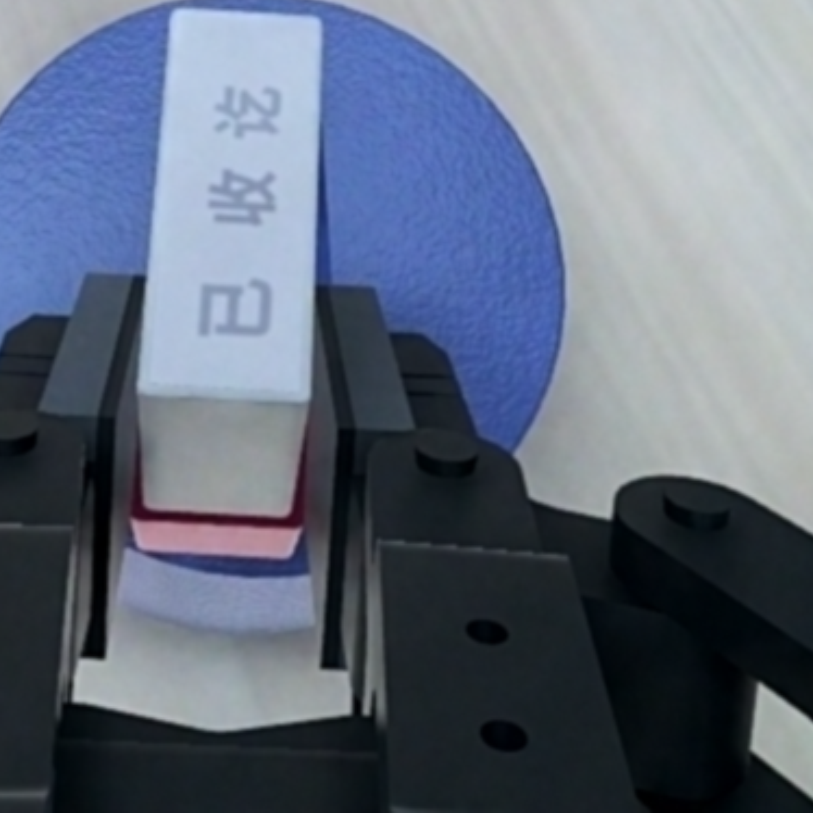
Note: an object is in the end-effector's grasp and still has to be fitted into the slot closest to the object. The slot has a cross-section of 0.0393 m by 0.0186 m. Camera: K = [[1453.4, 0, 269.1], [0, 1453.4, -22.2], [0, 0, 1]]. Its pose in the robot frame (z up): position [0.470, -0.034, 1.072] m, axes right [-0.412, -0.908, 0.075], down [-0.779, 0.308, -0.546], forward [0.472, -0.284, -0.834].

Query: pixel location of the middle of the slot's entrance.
[261, 249]

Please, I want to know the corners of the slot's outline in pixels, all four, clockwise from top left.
[190, 118], [321, 119], [339, 393], [192, 395]

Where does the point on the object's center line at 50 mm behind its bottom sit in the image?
[232, 250]

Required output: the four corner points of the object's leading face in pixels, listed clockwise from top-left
[164, 226], [304, 234], [292, 559], [136, 550]

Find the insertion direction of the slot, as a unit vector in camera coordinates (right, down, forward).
[-0.08, 0.55, 0.83]

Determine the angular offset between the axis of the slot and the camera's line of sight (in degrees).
23°

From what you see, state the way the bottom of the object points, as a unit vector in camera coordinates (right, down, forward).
[-0.04, 0.48, 0.87]

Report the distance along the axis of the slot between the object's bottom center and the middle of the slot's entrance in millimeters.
10 mm

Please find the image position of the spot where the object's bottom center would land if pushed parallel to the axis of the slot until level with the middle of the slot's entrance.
[220, 410]

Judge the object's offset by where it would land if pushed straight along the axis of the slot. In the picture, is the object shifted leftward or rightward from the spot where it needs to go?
It's shifted leftward.

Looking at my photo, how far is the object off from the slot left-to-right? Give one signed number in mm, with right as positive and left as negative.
-2 mm

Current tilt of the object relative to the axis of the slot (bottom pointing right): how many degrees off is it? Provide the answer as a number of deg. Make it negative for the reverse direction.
1

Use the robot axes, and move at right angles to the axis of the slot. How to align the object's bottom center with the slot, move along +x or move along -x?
+x

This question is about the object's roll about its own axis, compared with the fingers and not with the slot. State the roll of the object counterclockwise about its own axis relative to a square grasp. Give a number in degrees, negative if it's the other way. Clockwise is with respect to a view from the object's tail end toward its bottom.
-1

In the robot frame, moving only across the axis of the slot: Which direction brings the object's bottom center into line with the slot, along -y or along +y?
-y

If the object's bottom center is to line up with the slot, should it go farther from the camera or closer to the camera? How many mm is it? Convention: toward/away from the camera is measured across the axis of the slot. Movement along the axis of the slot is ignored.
Farther, 22 mm

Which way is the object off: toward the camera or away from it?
Toward the camera, 22 mm.

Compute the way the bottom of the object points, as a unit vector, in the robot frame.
[0.05, -0.06, -1.00]

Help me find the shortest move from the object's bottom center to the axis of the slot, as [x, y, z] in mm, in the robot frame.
[17.7, -13.6, 0.0]

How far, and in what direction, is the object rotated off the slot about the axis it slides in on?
5 degrees clockwise

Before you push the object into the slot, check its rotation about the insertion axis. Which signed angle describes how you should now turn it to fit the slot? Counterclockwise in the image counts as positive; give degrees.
+5°

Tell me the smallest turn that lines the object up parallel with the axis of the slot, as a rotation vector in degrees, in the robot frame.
[4, 3, 0]

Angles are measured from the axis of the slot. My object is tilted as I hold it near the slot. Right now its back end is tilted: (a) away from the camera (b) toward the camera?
b
